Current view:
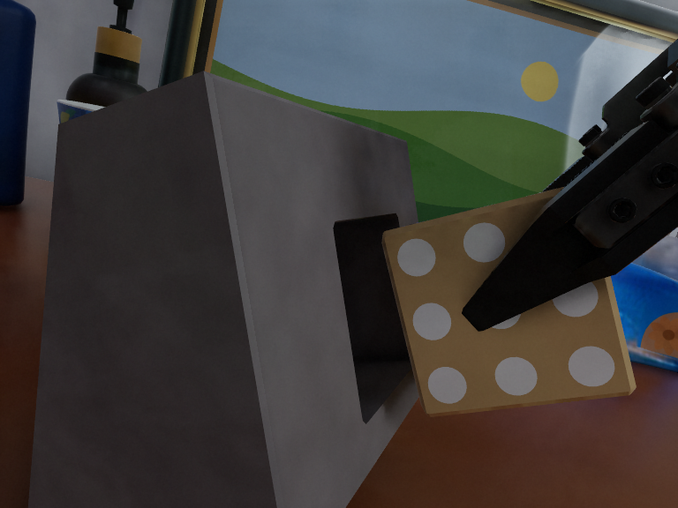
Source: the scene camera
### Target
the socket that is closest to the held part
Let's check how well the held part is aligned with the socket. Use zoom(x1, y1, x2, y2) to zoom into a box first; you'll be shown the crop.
zoom(220, 88, 640, 508)
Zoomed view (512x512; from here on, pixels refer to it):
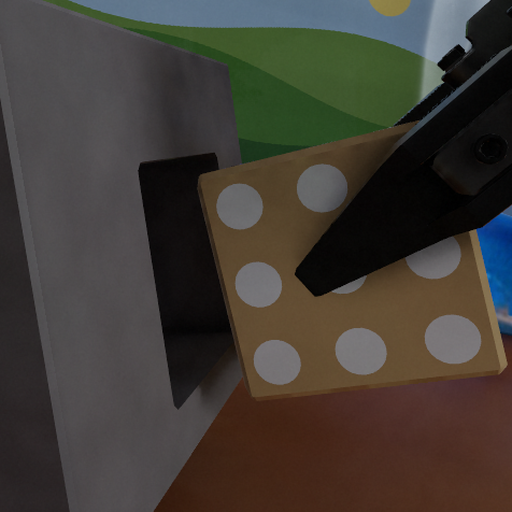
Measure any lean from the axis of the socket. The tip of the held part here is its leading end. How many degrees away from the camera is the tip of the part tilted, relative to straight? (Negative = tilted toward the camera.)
-7°
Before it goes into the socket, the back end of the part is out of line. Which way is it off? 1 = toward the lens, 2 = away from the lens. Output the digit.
2
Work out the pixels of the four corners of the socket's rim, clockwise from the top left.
(136, 162), (216, 152), (242, 330), (175, 413)
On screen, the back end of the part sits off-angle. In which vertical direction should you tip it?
Down
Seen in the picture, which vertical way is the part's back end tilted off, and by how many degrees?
Up, 7°
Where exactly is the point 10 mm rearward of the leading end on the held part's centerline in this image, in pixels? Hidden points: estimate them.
(273, 260)
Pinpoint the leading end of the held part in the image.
(236, 267)
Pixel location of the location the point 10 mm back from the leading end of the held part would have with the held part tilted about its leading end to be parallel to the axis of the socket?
(273, 265)
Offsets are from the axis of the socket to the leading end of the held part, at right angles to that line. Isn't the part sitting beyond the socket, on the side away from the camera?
Yes
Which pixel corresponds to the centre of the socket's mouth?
(199, 262)
